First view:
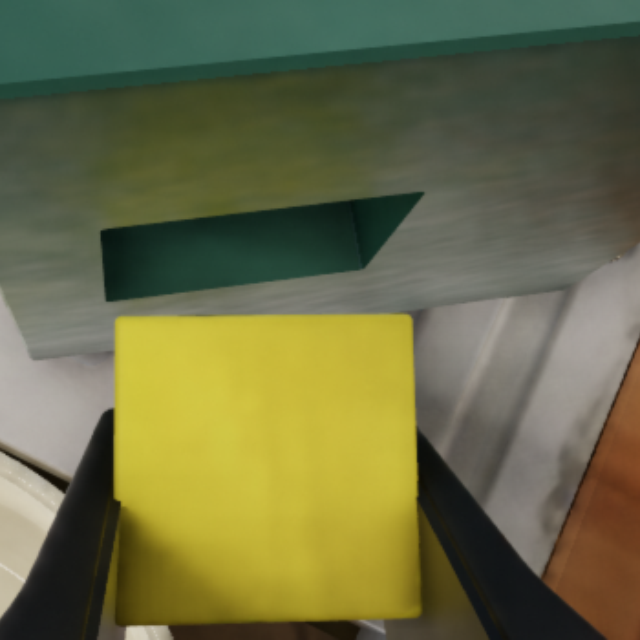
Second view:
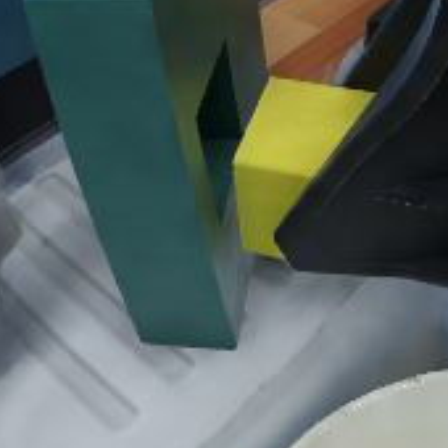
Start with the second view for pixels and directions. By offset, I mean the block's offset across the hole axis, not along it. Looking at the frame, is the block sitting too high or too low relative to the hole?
Too low

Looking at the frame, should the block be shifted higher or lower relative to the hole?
Higher

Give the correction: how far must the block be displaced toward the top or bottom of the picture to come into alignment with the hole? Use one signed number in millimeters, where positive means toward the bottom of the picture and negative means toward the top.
-7.3 mm

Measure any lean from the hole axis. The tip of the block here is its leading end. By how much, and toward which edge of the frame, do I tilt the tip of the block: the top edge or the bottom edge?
9° toward the bottom edge

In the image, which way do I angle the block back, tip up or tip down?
Tip down

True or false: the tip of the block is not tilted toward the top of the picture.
False

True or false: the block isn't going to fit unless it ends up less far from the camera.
True

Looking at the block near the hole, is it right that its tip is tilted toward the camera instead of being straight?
No

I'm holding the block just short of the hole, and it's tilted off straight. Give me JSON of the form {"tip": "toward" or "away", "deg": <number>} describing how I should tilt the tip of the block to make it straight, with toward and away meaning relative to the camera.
{"tip": "toward", "deg": 2}
